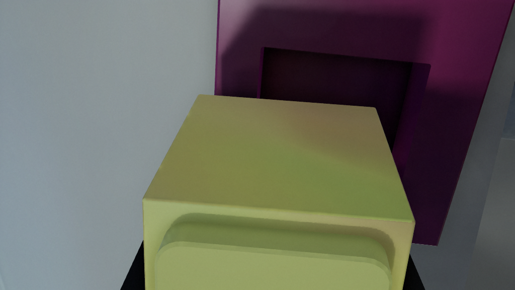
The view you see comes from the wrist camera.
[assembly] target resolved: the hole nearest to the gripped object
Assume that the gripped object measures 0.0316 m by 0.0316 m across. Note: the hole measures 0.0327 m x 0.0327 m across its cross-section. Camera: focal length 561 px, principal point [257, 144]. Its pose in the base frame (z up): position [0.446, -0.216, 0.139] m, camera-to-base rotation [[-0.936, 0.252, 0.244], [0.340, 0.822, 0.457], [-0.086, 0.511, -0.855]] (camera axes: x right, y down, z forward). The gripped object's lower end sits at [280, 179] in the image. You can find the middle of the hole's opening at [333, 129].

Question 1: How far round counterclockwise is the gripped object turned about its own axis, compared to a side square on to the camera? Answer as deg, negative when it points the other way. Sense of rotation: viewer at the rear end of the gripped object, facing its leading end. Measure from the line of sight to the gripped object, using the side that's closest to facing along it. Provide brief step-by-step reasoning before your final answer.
Across its leading end, its midline runs from [196, 172] to [364, 186]
Square to the camera, that would run from [196, 172] to [364, 186]
So it's rolled about 0°
So: 0
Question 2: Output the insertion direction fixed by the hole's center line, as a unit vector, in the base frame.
[0.00, 0.00, -1.00]
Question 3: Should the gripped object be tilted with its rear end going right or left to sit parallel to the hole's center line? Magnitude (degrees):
left, 1°
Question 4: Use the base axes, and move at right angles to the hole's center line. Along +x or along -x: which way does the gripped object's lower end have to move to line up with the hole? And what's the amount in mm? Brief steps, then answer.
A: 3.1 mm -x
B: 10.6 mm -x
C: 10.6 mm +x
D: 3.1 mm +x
Move right ≈ 10.3 mm, along [-0.95, 0.31, 0.00]
Move farther from the camera ≈ -2.7 mm, along [0.31, 0.95, 0.00]
x: 10.3 × -0.95 + -2.7 × 0.31 = -10.6 mm
So: B
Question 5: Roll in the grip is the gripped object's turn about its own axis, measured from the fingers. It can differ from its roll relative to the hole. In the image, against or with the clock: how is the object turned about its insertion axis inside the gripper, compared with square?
with the clock
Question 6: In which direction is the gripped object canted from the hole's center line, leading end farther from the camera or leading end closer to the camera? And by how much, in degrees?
farther, 7°
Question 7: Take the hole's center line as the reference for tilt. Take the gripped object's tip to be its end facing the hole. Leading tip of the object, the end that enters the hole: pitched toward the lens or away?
Away
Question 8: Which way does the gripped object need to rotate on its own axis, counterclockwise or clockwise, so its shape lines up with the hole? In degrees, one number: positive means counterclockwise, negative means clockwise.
-2
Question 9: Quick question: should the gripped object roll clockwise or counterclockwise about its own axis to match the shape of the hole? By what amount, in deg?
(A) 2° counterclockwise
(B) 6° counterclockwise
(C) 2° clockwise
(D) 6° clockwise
C
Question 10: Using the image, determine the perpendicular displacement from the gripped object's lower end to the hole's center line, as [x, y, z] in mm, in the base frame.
[-10.6, 0.6, 0.0]
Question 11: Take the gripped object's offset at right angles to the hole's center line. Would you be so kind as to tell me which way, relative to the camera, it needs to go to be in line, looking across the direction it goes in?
Toward the camera
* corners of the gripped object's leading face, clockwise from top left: [197, 93], [376, 106], [354, 257], [196, 243]
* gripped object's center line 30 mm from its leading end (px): [272, 277]
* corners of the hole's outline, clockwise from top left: [260, 46], [431, 64], [396, 201], [249, 185]
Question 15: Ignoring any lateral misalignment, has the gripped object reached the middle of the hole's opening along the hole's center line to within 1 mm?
no
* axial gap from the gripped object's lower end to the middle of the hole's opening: 14.8 mm
